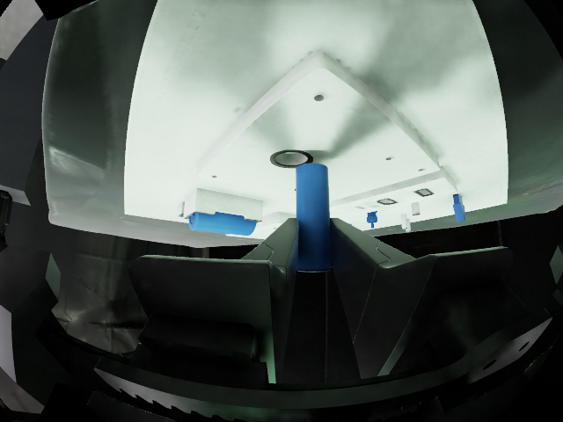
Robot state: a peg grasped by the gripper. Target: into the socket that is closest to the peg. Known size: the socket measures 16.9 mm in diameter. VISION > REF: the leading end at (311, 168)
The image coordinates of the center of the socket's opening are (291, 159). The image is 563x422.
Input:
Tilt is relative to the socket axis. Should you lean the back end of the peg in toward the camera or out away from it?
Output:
toward

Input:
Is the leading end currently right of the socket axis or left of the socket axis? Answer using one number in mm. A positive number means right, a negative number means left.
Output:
10.3

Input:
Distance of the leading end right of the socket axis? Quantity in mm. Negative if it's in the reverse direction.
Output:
10.3

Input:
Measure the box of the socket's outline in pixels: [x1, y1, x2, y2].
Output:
[274, 152, 307, 166]

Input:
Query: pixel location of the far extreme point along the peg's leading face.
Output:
(311, 173)

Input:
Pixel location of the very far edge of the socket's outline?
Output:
(291, 166)

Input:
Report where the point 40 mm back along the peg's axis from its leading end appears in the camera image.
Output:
(313, 250)

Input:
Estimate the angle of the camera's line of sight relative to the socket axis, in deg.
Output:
64 degrees

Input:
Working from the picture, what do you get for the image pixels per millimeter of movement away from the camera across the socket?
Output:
0.8

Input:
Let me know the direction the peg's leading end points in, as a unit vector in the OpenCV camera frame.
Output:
[0.00, -0.99, 0.15]

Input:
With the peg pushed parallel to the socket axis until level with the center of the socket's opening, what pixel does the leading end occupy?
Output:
(311, 157)
